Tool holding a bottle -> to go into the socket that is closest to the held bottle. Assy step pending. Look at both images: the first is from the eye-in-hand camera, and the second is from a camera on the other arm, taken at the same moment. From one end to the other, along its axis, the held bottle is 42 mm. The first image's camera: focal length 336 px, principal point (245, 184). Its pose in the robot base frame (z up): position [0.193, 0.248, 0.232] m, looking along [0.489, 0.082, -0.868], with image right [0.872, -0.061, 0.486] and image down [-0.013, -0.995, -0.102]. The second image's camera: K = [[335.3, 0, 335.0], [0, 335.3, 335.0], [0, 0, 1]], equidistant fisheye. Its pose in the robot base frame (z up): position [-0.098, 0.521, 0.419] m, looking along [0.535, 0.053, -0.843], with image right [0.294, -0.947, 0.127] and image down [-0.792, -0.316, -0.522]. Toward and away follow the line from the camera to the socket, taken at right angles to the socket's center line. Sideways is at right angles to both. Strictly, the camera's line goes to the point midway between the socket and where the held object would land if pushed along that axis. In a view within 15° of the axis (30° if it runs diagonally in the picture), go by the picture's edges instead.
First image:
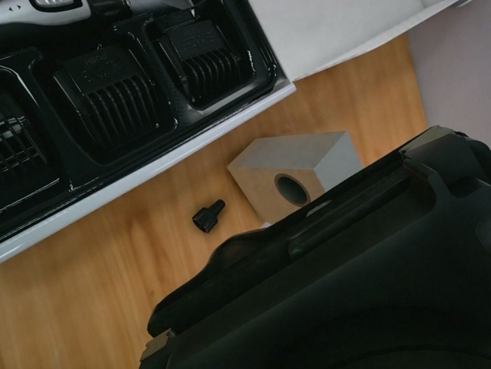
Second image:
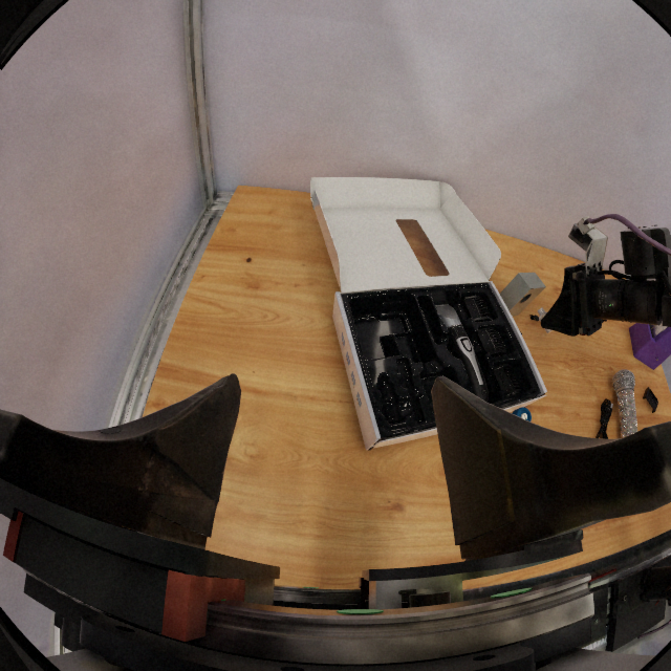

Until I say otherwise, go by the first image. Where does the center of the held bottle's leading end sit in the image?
(272, 229)

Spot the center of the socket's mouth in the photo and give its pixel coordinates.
(292, 190)

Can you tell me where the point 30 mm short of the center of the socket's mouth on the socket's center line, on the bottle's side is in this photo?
(262, 224)

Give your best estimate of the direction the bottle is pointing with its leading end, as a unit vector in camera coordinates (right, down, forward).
[0.68, -0.66, 0.32]

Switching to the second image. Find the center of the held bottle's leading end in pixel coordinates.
(539, 309)

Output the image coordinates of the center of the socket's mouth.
(525, 298)

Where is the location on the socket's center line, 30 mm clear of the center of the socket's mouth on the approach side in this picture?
(535, 312)

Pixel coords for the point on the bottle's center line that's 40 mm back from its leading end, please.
(551, 329)

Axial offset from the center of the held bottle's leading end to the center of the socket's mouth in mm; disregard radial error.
32 mm

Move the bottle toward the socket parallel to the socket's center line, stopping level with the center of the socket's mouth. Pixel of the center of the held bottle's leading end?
(529, 294)

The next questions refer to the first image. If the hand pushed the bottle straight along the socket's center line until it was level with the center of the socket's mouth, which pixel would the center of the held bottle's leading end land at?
(304, 191)

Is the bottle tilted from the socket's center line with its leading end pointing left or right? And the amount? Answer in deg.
right, 2°

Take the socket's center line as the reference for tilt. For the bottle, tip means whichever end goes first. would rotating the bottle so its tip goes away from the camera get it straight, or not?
yes

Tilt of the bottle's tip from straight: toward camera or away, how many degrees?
Toward, 6°

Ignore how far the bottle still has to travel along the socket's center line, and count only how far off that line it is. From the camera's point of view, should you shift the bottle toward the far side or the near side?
The far side

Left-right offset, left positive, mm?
-6 mm

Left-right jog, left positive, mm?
6 mm
